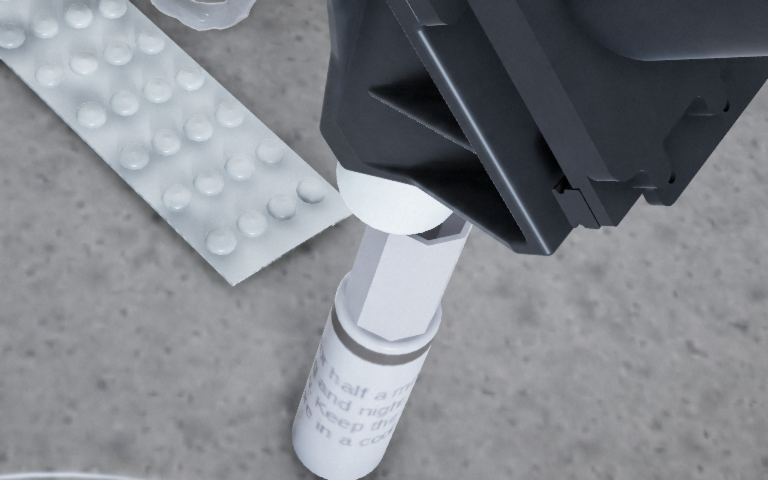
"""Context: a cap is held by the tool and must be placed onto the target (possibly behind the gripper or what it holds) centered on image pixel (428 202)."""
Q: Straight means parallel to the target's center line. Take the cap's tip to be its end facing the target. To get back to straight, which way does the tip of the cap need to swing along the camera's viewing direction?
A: Toward the camera
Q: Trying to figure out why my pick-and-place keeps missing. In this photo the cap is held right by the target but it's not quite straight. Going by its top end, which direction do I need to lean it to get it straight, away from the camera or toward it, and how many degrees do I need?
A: Away from the camera, 6°
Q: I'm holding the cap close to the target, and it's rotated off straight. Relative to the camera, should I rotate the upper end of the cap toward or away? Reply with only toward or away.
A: away
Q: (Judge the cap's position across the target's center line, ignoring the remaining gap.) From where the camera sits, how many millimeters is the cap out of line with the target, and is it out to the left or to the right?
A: 8.2 mm, to the left
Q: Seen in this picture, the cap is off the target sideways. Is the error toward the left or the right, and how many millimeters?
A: Toward the left, 8.2 mm
